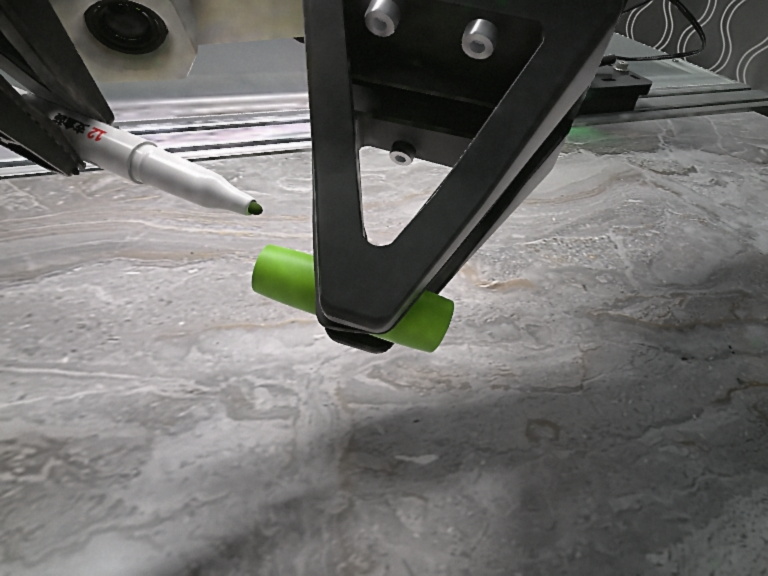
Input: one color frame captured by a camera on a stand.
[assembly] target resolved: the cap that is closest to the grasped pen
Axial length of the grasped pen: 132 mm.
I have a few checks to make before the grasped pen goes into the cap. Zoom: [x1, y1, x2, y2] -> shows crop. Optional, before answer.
[130, 130, 350, 350]
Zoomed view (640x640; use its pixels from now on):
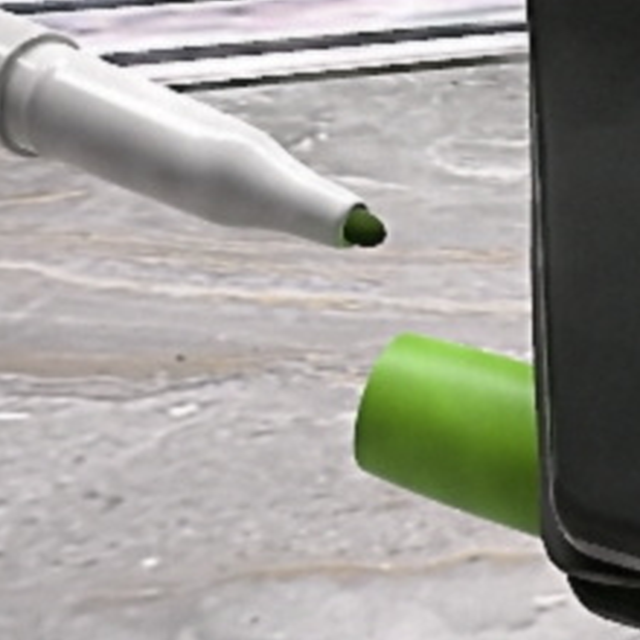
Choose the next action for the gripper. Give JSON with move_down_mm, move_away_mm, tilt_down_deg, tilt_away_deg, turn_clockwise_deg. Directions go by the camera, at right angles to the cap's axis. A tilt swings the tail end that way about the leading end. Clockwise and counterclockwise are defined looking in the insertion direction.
{"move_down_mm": 11.4, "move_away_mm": 4.2, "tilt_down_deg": 5, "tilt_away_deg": -9, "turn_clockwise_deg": 0}
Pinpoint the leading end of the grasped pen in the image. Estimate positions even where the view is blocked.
(384, 237)
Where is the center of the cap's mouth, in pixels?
(387, 402)
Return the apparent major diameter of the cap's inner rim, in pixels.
127 px
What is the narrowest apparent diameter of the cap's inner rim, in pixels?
45 px
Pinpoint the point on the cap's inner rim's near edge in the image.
(364, 398)
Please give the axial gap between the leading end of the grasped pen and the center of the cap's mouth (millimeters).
2.4 mm
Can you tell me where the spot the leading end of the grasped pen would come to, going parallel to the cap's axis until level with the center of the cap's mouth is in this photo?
(414, 247)
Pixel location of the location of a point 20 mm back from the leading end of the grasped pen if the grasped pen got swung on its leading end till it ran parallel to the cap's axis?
(136, 160)
